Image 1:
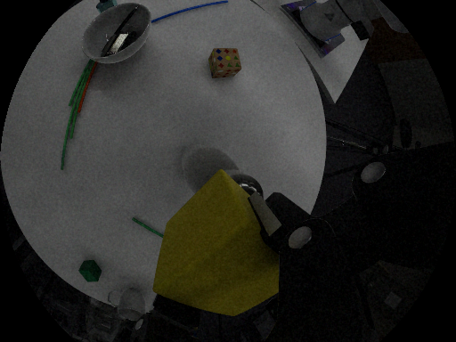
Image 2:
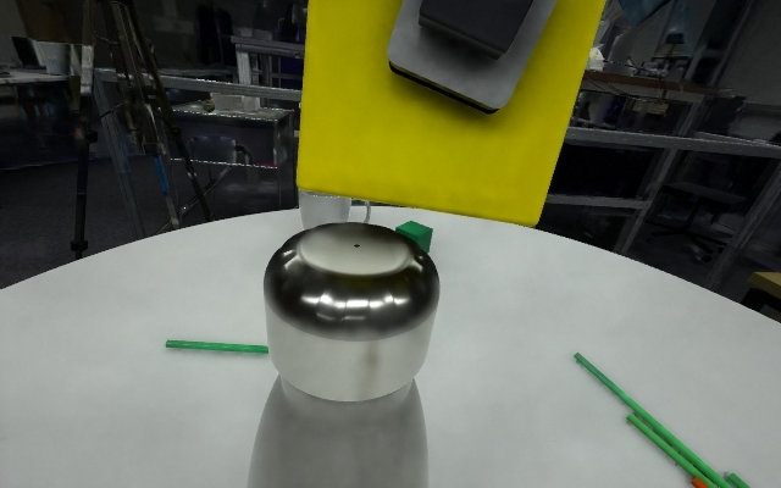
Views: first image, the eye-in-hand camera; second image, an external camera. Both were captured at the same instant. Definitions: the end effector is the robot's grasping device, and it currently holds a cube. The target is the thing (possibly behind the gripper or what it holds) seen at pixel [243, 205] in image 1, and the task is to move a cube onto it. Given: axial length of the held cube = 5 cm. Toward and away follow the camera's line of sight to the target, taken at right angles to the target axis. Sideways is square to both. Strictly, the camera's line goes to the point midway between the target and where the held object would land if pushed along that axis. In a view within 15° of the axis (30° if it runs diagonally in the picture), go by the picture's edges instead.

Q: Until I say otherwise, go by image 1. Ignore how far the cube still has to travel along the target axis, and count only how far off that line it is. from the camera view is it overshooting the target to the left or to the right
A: to the left
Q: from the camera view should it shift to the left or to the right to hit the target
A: to the right
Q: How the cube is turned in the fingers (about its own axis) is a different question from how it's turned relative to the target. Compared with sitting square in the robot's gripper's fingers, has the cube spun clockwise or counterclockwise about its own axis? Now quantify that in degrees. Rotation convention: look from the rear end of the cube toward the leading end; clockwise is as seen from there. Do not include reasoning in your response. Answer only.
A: counterclockwise, 2°
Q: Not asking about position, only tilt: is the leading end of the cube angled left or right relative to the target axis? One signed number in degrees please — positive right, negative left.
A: +9
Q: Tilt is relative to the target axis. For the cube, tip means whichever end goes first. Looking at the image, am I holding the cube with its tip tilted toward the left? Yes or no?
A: No
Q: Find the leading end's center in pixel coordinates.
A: [220, 220]
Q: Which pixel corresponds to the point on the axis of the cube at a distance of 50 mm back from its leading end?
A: [238, 288]
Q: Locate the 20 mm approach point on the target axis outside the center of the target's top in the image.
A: [256, 218]
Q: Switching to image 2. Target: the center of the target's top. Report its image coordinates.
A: [357, 245]
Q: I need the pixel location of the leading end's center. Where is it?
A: [413, 190]
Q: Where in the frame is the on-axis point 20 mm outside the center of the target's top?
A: [363, 162]
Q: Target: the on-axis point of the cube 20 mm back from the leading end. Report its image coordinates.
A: [427, 110]
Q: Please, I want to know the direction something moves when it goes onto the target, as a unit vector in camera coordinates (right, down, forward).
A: [-0.11, 0.88, 0.46]
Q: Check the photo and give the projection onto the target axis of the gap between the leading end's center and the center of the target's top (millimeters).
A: 10.1 mm
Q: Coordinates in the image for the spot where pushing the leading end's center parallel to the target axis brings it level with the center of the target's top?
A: [408, 224]
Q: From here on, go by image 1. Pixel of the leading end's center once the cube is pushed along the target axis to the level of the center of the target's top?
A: [216, 213]
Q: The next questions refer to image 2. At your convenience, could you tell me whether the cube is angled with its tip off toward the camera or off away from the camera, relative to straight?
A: Toward
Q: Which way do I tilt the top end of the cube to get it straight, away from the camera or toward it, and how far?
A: Toward the camera, 9 degrees
